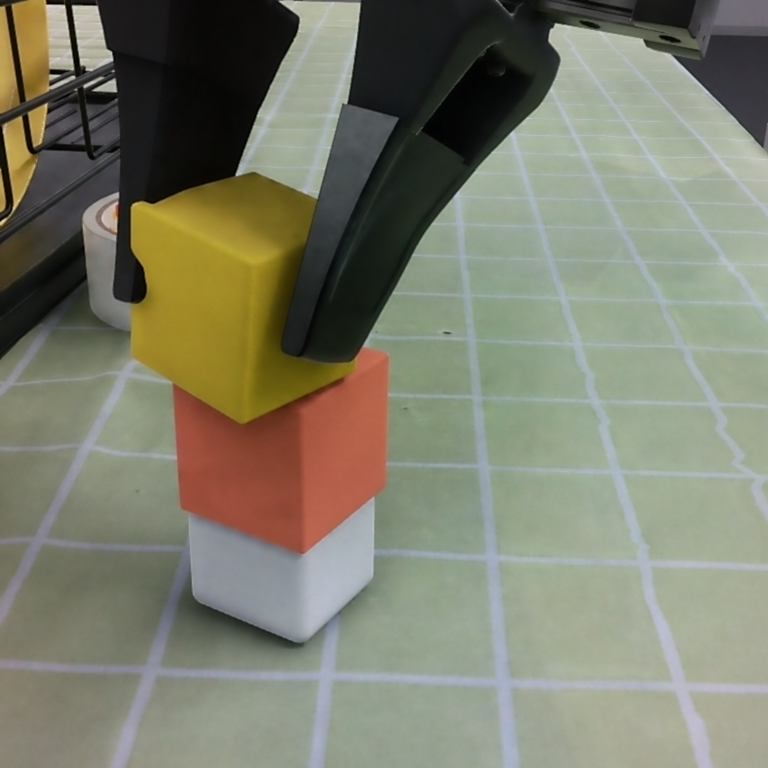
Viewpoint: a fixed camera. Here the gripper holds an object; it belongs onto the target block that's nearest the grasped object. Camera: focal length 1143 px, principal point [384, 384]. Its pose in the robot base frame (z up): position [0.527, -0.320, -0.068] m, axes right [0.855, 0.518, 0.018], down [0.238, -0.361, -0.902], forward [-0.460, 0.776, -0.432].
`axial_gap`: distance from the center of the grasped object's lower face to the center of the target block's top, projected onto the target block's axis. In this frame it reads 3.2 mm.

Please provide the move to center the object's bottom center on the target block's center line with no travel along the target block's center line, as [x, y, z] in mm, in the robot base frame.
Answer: [1.0, 12.4, 0.0]

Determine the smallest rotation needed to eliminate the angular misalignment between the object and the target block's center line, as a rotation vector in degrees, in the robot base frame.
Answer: [-1, -7, 0]

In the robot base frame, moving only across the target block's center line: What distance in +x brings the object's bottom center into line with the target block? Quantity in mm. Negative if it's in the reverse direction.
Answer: +1.0

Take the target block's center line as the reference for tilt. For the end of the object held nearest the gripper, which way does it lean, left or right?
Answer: right

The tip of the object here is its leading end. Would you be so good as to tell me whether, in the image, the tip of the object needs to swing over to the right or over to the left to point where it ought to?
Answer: It needs to swing 5° over to the right.

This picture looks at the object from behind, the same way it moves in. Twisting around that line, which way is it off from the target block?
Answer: Clockwise.

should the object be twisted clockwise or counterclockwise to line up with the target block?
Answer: counterclockwise

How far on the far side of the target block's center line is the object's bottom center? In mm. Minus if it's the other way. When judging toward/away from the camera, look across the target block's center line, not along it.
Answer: -9.2

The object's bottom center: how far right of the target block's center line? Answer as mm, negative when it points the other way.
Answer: -8.3

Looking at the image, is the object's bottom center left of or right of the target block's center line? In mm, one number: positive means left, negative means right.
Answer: +8.3

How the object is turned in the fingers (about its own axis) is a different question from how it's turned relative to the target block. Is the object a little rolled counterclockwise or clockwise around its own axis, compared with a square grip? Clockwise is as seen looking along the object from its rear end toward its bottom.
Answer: Clockwise

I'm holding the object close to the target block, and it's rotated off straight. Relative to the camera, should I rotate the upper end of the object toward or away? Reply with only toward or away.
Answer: away

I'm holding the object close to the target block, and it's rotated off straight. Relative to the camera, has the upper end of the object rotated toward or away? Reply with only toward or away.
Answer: toward
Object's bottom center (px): [244, 365]
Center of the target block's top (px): [282, 360]
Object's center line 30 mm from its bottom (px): [251, 235]
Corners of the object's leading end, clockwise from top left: [129, 358], [246, 313], [357, 372], [241, 427]
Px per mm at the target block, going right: 4.5
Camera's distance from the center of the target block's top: 25.4 cm
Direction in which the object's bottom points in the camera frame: [-0.11, 0.86, 0.50]
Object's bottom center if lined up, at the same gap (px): [282, 347]
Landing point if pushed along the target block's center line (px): [244, 379]
